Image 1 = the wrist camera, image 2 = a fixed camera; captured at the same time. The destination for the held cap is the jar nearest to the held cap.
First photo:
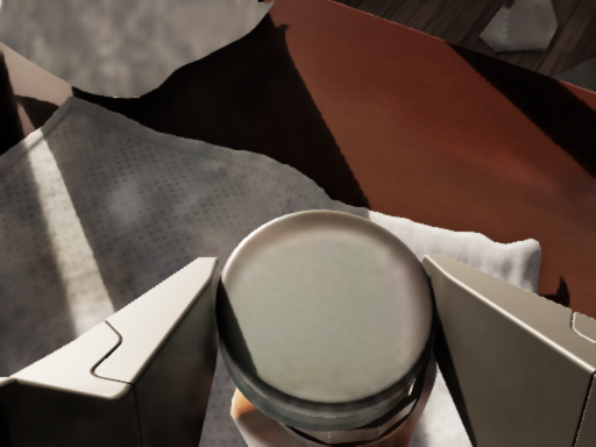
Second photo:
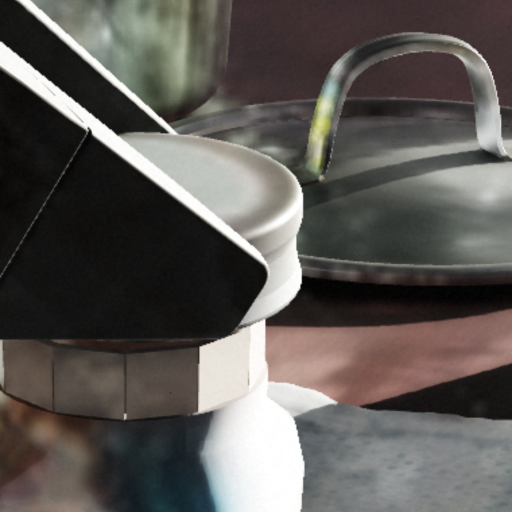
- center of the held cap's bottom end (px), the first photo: (321, 325)
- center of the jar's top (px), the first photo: (342, 341)
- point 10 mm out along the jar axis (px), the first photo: (344, 320)
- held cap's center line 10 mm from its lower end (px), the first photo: (325, 304)
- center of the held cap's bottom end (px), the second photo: (142, 276)
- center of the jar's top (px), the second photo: (127, 302)
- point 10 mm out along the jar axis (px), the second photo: (127, 229)
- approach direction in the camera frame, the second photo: [-0.01, 0.90, 0.43]
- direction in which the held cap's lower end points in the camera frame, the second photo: [-0.01, 0.87, 0.49]
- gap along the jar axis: 0.2 cm
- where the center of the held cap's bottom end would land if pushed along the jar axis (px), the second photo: (142, 290)
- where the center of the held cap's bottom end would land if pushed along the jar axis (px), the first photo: (321, 330)
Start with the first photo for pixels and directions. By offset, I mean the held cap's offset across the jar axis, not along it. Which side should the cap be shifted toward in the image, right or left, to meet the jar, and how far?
Right, 4 mm
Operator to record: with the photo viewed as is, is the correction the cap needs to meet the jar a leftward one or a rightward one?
Rightward
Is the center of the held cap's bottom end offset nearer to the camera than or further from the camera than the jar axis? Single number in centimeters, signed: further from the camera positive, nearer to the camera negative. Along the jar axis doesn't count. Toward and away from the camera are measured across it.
0.2
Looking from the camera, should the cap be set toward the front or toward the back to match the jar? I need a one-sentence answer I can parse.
It should be set toward the front.
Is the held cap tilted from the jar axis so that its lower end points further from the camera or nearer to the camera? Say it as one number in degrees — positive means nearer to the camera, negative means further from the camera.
0
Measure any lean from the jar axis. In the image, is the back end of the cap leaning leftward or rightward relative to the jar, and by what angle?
Rightward, 4°
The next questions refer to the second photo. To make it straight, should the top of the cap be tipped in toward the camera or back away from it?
It should be tipped 4 degrees back away from the camera.
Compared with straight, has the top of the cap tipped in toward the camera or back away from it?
It has tipped 4 degrees in toward the camera.
